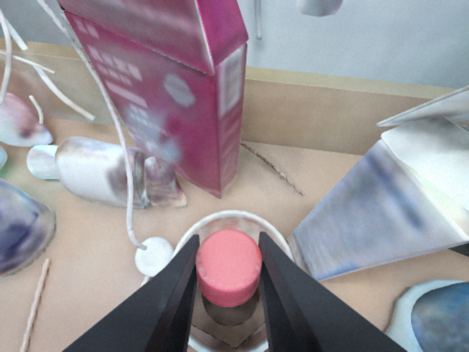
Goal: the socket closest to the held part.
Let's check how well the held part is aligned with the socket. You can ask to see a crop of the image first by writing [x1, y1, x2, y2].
[160, 192, 320, 352]
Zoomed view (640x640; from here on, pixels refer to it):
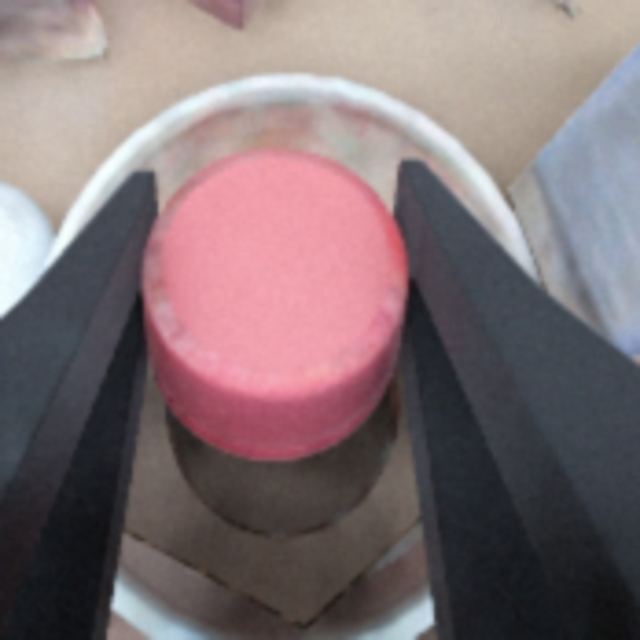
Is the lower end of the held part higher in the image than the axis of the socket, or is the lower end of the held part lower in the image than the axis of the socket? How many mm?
higher, 6.5 mm
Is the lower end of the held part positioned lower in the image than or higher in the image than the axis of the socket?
higher
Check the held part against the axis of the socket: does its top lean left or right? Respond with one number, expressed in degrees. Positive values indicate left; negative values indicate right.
0
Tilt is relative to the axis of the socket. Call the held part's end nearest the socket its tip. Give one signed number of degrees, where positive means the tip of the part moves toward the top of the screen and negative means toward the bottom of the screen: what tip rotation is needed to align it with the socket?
17
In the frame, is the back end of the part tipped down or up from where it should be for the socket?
up
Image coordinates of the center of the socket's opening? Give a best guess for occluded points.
[283, 395]
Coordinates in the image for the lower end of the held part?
[273, 324]
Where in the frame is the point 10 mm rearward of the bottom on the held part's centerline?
[275, 287]
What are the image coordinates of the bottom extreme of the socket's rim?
[281, 537]
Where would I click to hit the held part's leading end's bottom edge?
[272, 463]
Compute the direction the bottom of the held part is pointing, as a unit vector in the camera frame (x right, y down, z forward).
[-0.04, 0.76, 0.65]
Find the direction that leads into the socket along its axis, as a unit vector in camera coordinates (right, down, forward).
[-0.03, 0.53, 0.85]
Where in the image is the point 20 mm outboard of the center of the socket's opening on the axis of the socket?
[286, 384]
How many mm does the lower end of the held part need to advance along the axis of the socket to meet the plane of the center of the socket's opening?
Hard to tell from nearly end-on: roughly 20 to 36 mm. A look from the side would help.
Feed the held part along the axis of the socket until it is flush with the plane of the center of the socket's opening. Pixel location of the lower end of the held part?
[271, 348]
